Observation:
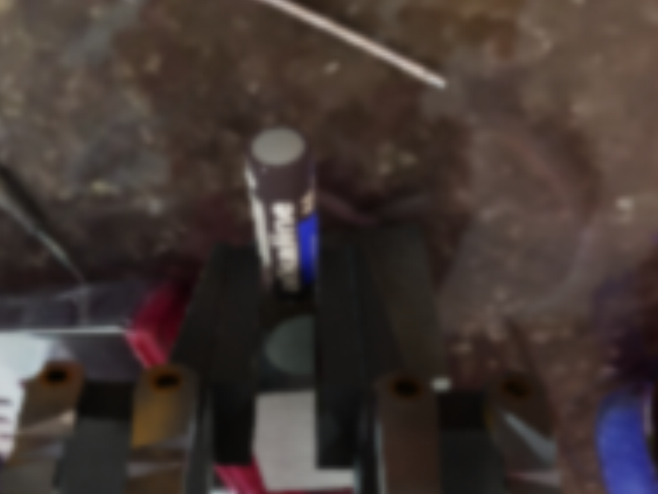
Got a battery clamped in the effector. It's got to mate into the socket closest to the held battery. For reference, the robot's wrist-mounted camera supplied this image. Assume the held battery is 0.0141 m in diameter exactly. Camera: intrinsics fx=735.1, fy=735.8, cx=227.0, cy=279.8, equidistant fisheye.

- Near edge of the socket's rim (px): [310, 373]
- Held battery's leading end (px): [292, 284]
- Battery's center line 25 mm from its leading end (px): [286, 223]
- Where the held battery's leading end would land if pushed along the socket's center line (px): [297, 310]
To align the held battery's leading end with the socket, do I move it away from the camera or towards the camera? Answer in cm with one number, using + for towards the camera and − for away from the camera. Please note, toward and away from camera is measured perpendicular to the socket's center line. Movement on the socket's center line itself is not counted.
1.20
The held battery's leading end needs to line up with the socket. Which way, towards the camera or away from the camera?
Towards
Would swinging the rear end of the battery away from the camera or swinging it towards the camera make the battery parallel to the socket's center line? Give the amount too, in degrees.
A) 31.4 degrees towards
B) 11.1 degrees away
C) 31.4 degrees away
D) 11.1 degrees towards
B
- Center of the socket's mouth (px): [304, 344]
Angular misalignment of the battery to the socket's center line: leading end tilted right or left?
Left
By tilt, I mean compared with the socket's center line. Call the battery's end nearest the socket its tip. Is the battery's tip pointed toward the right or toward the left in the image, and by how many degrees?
Toward the left, 2.7°
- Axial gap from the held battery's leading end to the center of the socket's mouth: 1.02 cm
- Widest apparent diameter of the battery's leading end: 52 px
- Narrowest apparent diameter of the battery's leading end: 43 px
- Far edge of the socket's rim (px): [299, 316]
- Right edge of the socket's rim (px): [342, 336]
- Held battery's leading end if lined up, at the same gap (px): [299, 317]
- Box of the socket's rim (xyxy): [267, 315, 342, 374]
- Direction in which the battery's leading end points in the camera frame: [0.13, 0.57, 0.81]
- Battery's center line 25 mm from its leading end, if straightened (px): [278, 209]
